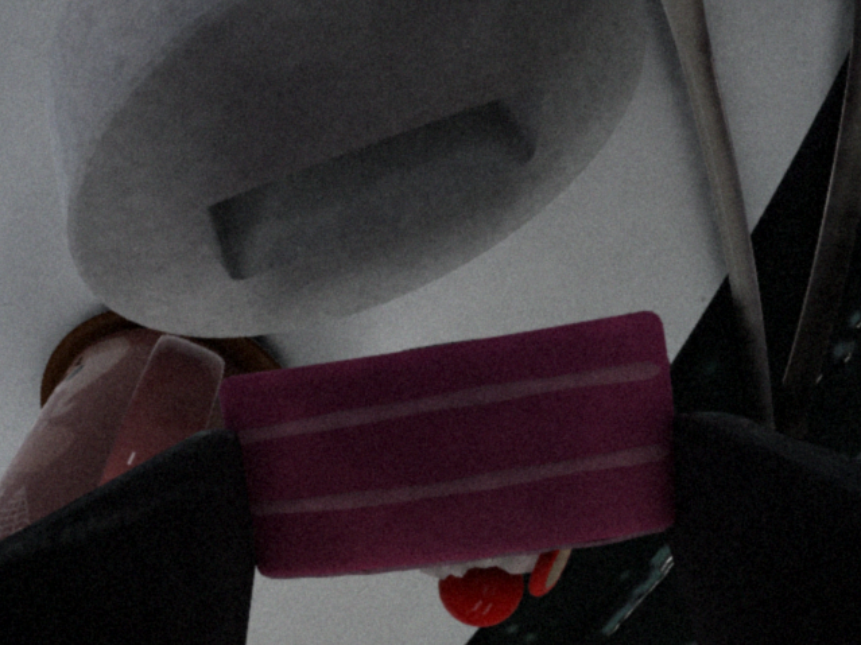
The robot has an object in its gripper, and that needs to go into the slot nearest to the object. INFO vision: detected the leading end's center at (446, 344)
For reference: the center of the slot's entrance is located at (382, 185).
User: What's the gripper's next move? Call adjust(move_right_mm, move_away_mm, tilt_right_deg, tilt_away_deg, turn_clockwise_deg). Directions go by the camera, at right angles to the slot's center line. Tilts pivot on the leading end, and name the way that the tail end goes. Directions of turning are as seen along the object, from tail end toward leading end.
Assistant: adjust(2.3, 8.7, 18, -13, 10)

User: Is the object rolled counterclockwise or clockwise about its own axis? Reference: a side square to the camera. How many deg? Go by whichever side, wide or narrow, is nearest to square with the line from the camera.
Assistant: Counterclockwise, 5°

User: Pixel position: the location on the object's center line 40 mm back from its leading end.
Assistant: (480, 582)

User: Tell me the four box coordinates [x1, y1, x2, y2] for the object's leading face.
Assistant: [214, 304, 669, 371]

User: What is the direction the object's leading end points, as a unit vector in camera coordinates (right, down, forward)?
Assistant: [-0.14, -0.98, 0.15]

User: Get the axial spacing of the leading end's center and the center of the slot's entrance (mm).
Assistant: 36.5 mm

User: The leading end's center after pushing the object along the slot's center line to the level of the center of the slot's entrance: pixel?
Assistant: (361, 169)

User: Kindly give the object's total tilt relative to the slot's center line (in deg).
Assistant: 22°
